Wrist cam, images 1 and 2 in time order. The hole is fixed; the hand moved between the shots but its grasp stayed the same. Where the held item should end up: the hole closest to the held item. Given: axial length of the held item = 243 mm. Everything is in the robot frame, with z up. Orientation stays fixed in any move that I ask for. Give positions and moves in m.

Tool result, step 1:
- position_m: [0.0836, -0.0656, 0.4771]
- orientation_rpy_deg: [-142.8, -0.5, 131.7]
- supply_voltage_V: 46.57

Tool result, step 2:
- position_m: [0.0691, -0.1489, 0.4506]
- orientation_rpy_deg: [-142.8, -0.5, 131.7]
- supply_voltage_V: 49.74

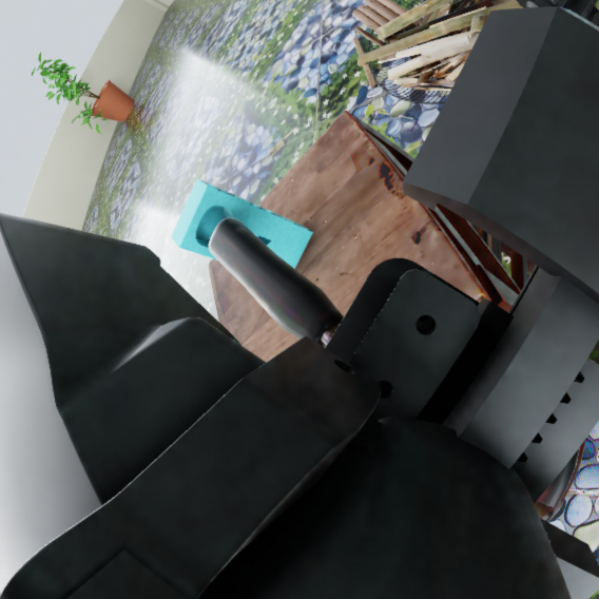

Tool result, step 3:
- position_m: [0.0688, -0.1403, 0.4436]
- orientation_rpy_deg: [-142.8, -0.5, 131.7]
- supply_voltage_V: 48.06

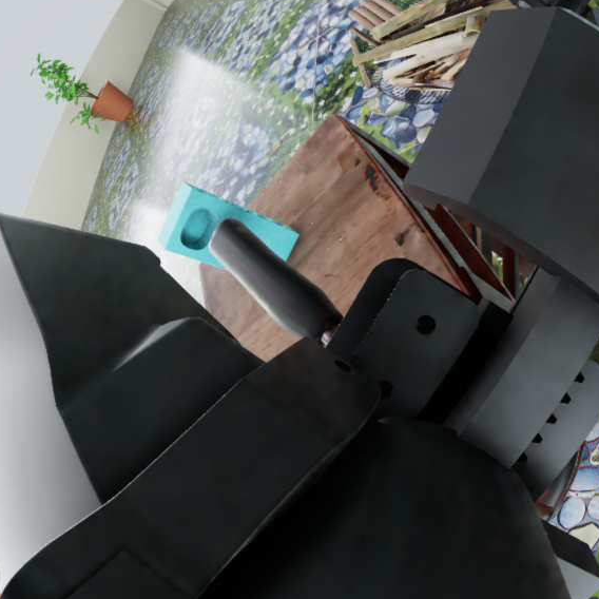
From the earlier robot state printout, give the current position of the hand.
[0.0688, -0.1403, 0.4436]
